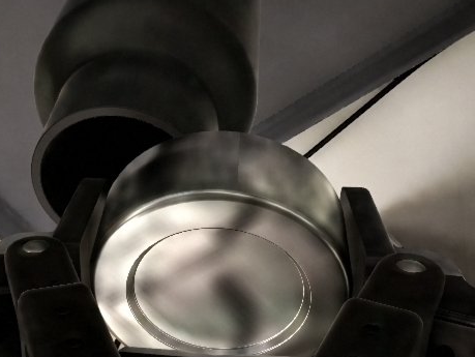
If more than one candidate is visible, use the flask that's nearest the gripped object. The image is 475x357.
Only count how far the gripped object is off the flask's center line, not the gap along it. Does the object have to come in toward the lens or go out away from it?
out
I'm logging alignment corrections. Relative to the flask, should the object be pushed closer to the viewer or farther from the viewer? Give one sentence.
It should be pushed farther from the viewer.
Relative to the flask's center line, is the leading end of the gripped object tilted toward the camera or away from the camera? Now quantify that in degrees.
0°
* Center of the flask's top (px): (119, 185)
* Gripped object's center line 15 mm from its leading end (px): (218, 273)
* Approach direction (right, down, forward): [0.14, -0.62, 0.78]
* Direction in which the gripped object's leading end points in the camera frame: [0.12, -0.62, 0.78]
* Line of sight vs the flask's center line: 38°
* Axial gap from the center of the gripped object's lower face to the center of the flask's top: 20.9 mm
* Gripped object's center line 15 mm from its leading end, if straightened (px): (217, 273)
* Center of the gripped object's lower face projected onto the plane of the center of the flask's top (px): (225, 179)
